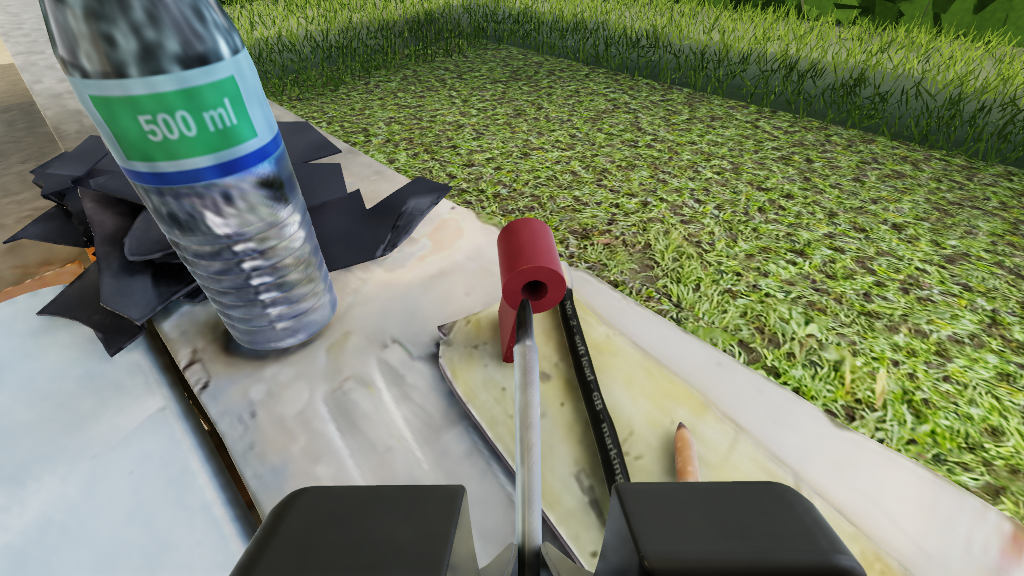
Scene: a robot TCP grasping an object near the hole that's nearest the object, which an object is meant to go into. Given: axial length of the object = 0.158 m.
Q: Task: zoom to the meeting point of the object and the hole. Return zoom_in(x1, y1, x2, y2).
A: zoom_in(450, 250, 580, 380)
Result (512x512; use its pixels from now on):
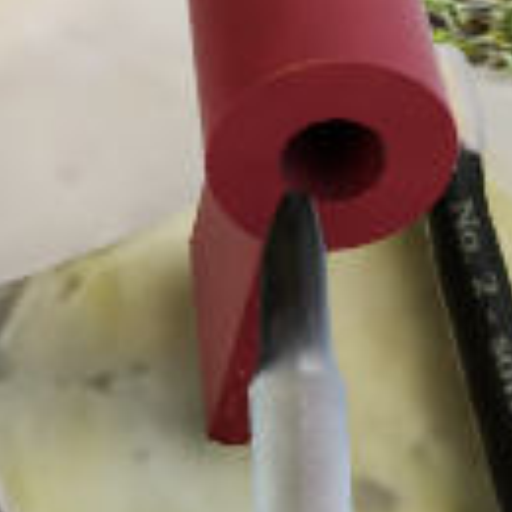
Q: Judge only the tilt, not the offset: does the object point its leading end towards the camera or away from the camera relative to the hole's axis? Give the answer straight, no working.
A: towards
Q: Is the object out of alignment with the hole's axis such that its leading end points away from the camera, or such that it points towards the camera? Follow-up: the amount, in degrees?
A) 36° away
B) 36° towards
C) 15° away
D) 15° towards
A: D
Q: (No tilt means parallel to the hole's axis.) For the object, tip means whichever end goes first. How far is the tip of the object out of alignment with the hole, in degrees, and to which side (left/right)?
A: 8 degrees, right
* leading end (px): (296, 196)
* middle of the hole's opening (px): (332, 161)
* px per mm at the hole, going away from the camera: 6.7
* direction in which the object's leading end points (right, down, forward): [0.01, -0.84, 0.55]
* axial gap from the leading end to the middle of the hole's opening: 5.1 mm
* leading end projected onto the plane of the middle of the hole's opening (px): (291, 165)
